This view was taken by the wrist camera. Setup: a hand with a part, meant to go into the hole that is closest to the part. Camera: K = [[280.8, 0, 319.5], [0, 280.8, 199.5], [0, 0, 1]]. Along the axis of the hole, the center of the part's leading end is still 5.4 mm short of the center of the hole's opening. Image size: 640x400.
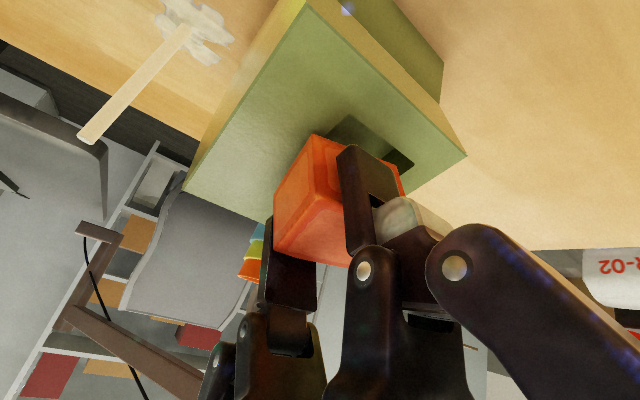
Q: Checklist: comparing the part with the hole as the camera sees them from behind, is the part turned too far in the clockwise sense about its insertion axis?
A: No
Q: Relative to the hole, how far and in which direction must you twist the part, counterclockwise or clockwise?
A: Twist it 12° clockwise.
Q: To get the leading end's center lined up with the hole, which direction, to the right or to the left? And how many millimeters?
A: 7.6 mm right
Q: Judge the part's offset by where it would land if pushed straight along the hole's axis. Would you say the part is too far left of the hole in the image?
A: Yes
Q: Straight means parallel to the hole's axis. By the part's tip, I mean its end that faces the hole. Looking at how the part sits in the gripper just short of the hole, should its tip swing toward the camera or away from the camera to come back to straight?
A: Its tip should swing 3° away from the camera.
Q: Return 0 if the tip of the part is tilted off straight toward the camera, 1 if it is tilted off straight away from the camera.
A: 0
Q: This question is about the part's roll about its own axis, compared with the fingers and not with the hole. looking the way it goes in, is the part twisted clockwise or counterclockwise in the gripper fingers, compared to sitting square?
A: counterclockwise
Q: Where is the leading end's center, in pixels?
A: (332, 180)
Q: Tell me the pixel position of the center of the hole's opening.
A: (349, 169)
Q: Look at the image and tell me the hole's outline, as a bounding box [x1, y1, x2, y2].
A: [284, 111, 416, 210]
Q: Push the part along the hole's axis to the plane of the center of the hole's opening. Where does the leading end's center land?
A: (331, 171)
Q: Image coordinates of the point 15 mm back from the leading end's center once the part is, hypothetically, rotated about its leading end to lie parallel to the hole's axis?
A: (334, 208)
